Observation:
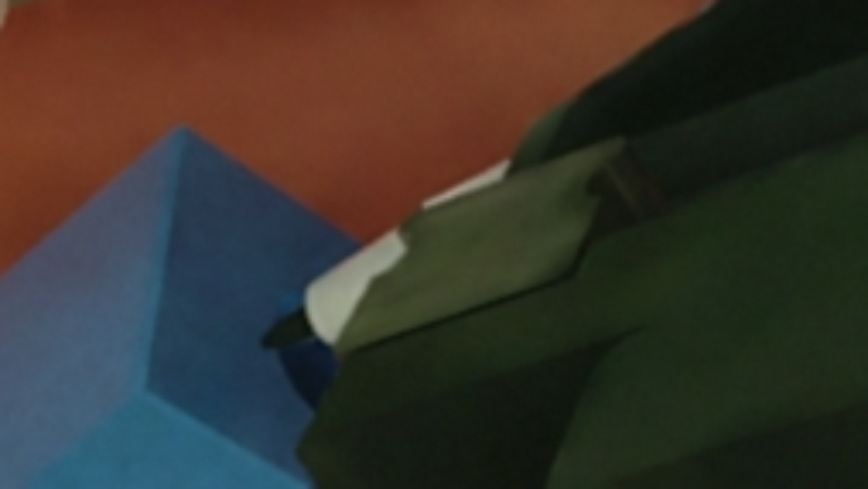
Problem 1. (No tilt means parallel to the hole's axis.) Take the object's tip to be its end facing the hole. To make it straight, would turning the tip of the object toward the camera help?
No

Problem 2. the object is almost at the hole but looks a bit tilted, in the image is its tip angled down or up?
its tip is angled up.

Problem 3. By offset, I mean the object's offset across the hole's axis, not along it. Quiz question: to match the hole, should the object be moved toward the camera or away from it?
Away from it
